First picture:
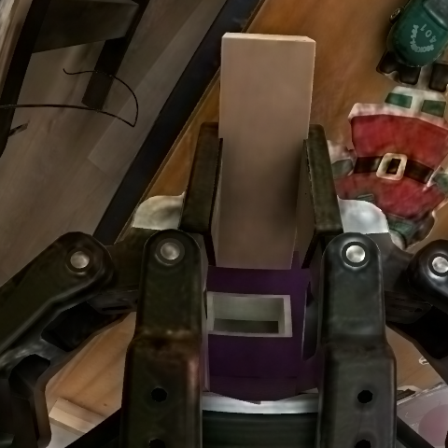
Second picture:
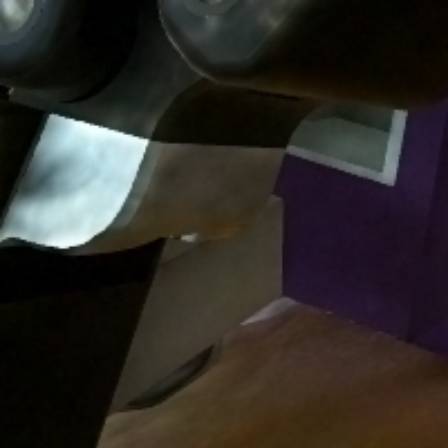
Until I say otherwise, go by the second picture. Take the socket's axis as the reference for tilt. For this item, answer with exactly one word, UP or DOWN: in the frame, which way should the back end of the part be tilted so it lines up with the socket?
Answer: UP

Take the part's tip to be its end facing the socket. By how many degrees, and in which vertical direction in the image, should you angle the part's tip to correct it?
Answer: 9° down

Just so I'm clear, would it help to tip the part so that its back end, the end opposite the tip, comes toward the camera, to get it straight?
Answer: Yes

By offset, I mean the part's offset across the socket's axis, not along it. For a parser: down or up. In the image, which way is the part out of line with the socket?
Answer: down

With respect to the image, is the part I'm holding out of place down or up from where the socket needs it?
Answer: down

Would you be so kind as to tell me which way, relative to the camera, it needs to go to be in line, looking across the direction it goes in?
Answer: Toward the camera

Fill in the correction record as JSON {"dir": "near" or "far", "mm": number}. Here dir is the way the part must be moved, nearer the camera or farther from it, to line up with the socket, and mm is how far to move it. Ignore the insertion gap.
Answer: {"dir": "near", "mm": 7.1}

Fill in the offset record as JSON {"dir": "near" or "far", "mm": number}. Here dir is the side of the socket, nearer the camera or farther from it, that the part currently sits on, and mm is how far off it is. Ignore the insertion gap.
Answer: {"dir": "far", "mm": 7.1}
